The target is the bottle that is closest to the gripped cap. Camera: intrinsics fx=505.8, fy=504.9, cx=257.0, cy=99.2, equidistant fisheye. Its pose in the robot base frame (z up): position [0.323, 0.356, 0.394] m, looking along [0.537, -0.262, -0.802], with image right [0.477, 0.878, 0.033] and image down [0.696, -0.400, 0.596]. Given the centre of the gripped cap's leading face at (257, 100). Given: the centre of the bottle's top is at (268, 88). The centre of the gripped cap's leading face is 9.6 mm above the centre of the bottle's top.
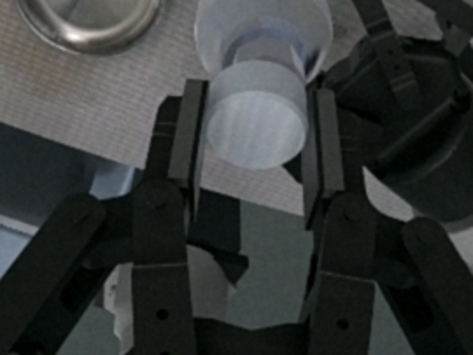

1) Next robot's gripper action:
Swing the gripped cap's tail end 3.5° to the right and 2.5° nearer to the camera, pivoting on its leading end. Shift the gripped cap 3.9 mm to the right and 2.5 mm further from the camera. Then guide it straight on.

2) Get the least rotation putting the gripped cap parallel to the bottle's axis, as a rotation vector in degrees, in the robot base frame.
[-4, -1, 0]

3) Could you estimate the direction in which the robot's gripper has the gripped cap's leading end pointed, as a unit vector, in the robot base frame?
[-0.01, 0.07, -1.00]

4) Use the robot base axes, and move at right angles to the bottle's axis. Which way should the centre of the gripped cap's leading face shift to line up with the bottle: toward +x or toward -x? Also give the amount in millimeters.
3.9 mm +x

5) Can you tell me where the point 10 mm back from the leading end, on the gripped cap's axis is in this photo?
(256, 120)

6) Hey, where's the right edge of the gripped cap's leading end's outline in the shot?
(306, 98)

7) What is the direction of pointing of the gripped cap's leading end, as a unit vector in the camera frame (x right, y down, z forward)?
[0.03, -0.63, 0.77]

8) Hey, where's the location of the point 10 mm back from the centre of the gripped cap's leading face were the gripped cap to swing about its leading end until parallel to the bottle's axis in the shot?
(258, 119)

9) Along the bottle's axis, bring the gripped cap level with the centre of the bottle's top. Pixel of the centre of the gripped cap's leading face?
(256, 82)
